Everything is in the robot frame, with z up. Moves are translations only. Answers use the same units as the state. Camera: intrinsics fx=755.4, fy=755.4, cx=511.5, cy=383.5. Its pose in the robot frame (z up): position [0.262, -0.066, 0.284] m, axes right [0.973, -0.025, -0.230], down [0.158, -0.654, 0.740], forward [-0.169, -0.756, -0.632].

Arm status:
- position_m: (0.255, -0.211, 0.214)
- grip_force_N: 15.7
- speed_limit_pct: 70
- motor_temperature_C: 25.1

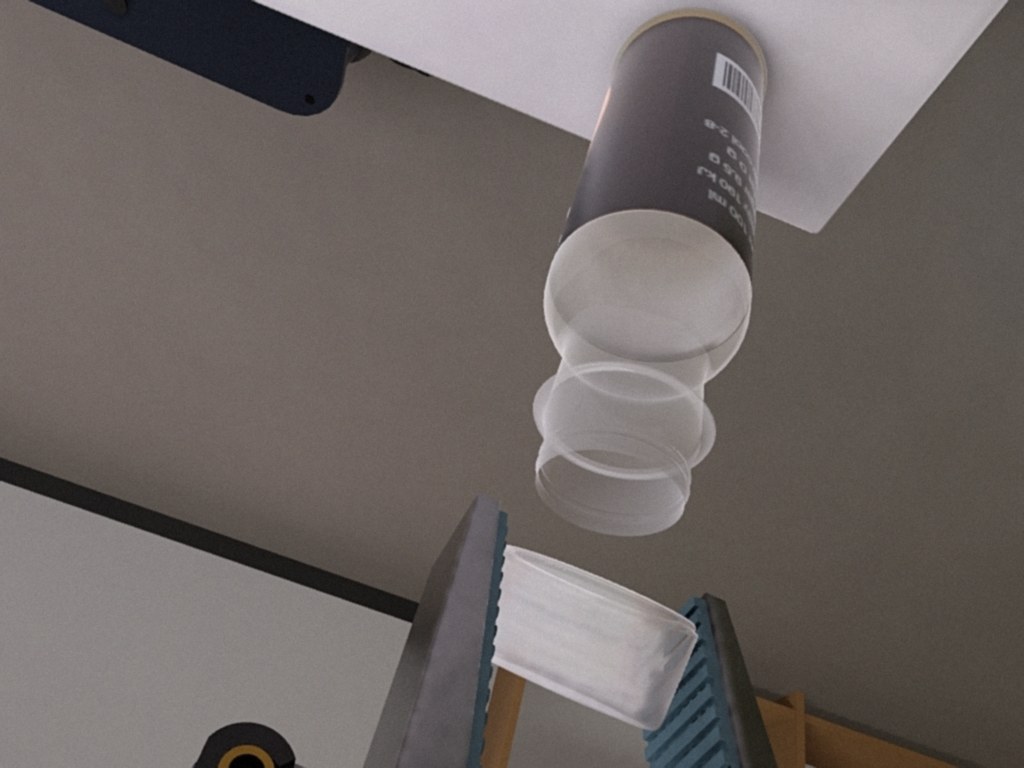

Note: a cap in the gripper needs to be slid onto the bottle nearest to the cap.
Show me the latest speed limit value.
70%
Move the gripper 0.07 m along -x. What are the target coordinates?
(0.185, -0.211, 0.214)
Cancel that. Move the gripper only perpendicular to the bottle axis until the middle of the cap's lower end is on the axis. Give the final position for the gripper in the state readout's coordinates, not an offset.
(0.255, -0.211, 0.214)
